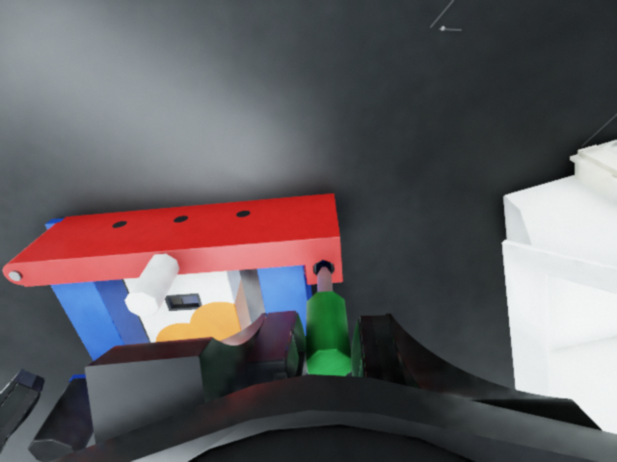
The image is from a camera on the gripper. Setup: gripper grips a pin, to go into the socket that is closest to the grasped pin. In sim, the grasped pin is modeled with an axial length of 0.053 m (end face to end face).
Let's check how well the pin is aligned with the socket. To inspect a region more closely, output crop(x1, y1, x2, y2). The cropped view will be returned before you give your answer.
crop(260, 220, 360, 320)
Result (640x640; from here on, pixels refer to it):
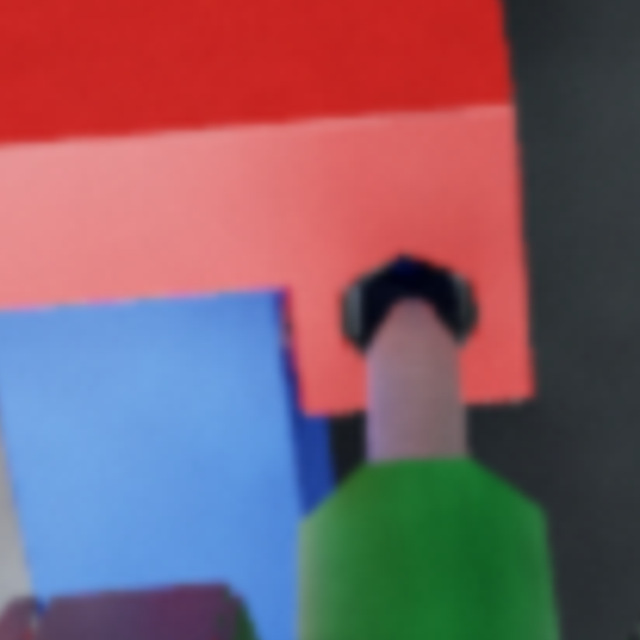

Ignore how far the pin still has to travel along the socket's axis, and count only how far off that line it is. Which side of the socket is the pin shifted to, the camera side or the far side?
The camera side, 1.7 mm.

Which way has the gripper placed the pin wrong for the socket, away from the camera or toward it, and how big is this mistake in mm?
Toward the camera, 1.7 mm.

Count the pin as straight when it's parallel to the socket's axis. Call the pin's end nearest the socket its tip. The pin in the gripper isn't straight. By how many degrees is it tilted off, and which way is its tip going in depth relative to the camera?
3°, tip away from the camera

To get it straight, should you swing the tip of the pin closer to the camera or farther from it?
closer

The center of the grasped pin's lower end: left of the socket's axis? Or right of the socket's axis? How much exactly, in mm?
right, 0.2 mm

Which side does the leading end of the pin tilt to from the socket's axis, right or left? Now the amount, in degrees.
0°

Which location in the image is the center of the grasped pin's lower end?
(411, 315)

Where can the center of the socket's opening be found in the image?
(408, 317)

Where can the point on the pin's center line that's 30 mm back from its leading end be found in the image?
(426, 618)

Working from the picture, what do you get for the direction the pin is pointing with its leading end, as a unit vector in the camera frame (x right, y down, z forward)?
[0.01, -0.47, 0.88]

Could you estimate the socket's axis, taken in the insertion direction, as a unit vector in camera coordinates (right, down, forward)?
[0.00, -0.51, 0.86]

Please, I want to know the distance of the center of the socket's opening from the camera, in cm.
16.3 cm

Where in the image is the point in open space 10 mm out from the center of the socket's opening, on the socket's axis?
(413, 410)

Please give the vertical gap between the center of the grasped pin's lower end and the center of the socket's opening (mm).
2.0 mm

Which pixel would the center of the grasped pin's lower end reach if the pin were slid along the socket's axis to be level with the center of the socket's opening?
(410, 297)

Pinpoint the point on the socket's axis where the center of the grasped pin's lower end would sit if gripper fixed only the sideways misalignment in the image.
(409, 335)

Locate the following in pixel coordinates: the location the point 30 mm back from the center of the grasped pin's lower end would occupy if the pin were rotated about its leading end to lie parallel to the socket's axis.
(430, 637)
